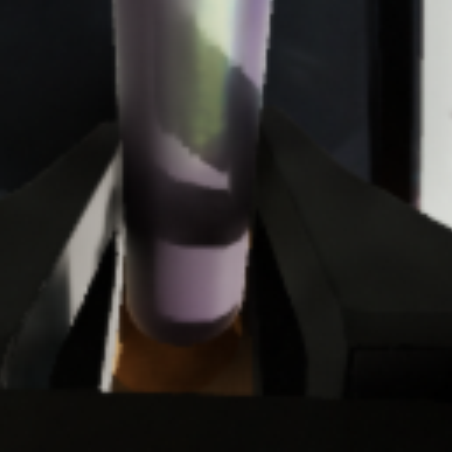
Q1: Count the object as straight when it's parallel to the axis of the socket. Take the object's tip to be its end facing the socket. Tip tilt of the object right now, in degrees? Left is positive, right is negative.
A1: +7.4°
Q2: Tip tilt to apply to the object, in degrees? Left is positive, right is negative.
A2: -7.4°
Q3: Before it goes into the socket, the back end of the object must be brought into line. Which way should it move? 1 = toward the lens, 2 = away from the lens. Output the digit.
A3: 1
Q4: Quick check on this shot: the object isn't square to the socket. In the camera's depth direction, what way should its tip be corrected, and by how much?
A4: Away from the camera, 1.7°
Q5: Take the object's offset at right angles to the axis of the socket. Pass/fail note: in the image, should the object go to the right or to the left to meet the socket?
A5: To the left
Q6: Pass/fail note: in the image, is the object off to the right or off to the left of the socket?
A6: Off to the right
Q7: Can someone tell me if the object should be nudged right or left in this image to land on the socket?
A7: It should be nudged left.
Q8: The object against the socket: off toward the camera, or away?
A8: away
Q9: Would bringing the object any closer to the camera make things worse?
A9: No
